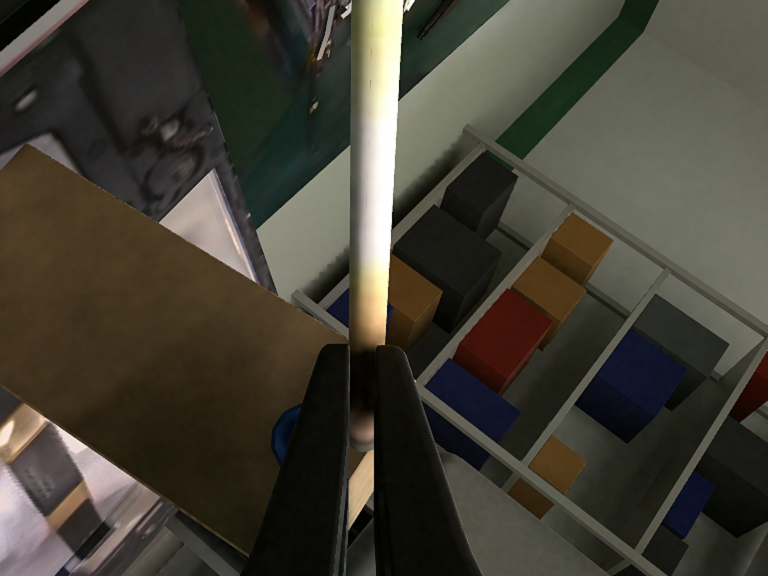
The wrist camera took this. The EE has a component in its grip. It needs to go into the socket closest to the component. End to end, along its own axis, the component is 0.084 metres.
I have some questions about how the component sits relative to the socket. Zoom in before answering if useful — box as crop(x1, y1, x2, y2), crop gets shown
crop(200, 240, 530, 570)
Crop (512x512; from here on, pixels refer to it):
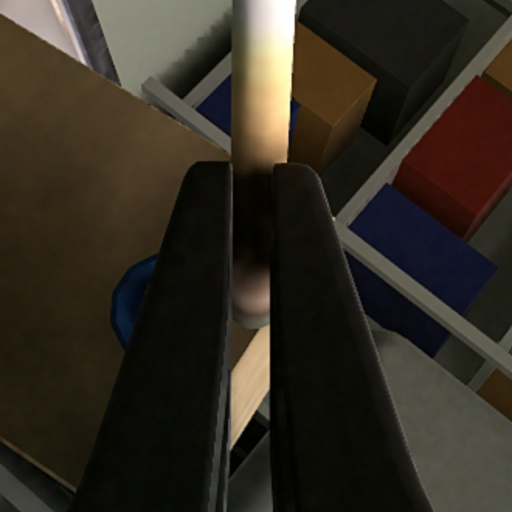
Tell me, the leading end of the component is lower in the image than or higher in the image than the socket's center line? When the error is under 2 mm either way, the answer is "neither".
neither
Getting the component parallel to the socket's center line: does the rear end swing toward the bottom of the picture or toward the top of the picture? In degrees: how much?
down, 24°
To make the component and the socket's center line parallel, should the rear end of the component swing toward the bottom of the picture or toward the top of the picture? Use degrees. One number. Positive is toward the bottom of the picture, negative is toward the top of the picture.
24
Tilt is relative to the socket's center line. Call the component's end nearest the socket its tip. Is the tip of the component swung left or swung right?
It's swung left.
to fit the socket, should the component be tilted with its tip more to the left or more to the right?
right
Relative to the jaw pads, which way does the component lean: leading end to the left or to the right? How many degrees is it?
left, 1°
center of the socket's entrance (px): (167, 309)
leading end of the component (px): (254, 307)
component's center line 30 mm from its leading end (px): (261, 74)
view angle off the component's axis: 37°
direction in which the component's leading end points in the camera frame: [-0.03, 0.72, 0.69]
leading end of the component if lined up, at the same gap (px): (164, 299)
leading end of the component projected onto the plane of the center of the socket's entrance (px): (254, 316)
